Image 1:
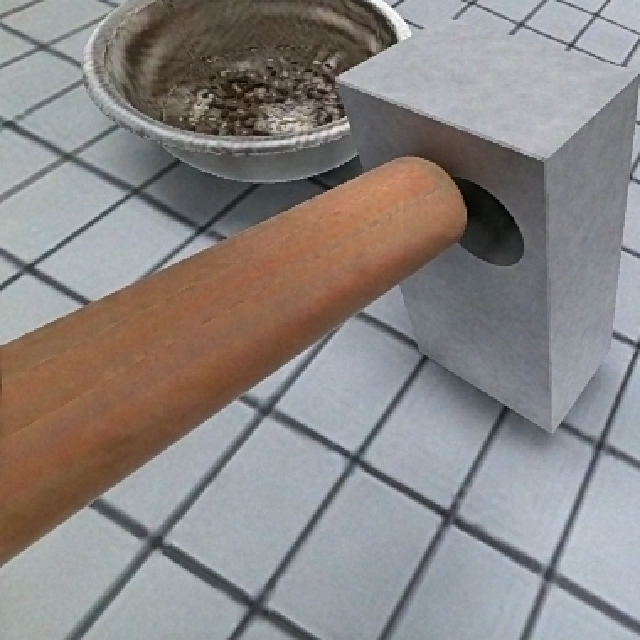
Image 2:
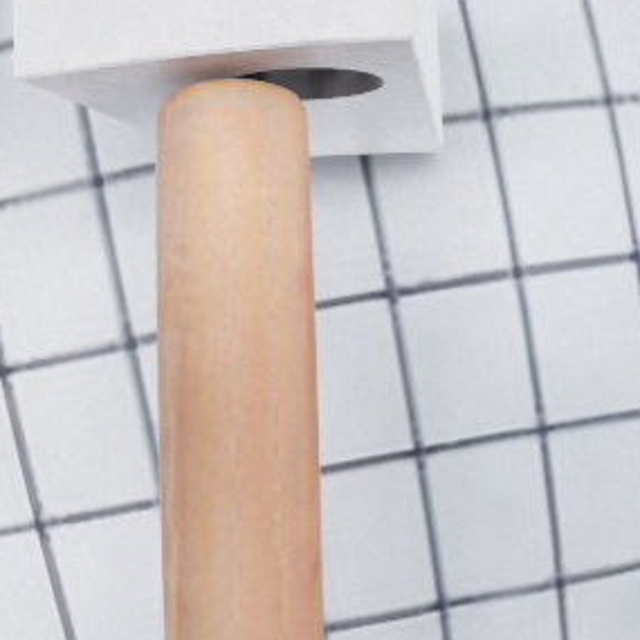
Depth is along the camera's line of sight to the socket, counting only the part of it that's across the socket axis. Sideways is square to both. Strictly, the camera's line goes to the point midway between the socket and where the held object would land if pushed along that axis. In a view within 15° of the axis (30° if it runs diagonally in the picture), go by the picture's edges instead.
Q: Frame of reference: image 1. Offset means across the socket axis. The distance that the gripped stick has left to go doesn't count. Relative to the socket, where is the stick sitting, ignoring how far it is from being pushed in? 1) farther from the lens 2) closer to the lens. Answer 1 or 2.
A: 1
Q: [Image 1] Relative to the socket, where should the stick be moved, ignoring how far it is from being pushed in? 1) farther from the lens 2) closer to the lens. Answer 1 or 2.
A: 2
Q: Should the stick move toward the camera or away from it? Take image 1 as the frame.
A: toward
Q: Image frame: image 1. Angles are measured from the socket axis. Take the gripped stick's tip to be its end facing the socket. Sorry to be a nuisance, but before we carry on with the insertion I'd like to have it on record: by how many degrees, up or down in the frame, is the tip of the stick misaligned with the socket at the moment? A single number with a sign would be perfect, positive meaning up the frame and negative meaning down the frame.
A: -6.2°
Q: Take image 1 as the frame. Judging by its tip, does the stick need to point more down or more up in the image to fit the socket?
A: up
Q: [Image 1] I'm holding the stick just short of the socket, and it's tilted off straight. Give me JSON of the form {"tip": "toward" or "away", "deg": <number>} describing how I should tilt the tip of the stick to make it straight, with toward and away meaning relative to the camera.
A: {"tip": "toward", "deg": 11.3}
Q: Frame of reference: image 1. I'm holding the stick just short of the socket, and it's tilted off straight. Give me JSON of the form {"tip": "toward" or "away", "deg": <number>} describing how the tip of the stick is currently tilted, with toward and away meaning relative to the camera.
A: {"tip": "away", "deg": 11.3}
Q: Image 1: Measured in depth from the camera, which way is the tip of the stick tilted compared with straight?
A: Away from the camera
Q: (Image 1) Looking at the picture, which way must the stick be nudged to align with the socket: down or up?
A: Down
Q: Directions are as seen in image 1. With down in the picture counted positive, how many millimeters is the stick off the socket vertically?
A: -13 mm
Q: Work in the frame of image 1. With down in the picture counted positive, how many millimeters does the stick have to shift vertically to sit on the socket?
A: 13 mm
